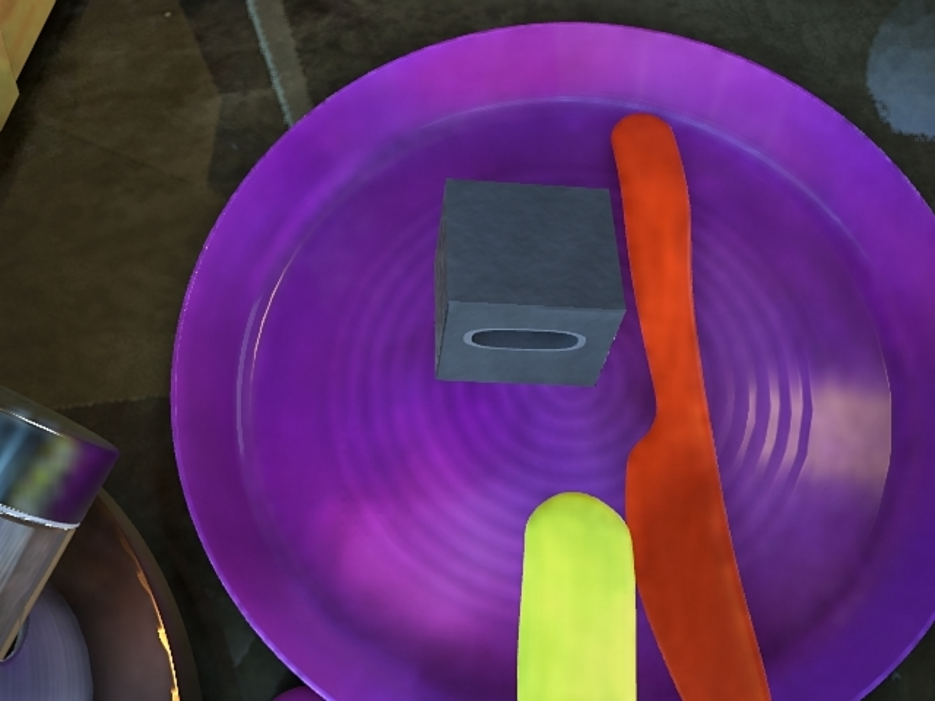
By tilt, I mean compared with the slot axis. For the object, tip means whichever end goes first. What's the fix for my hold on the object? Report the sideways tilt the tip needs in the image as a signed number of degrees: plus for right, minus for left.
-3°
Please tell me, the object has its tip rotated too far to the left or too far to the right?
Too far to the right.
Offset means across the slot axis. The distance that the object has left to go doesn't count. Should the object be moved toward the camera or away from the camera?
toward the camera
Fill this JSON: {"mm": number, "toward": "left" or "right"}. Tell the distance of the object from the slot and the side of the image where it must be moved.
{"mm": 7, "toward": "left"}
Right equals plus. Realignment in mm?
-7 mm
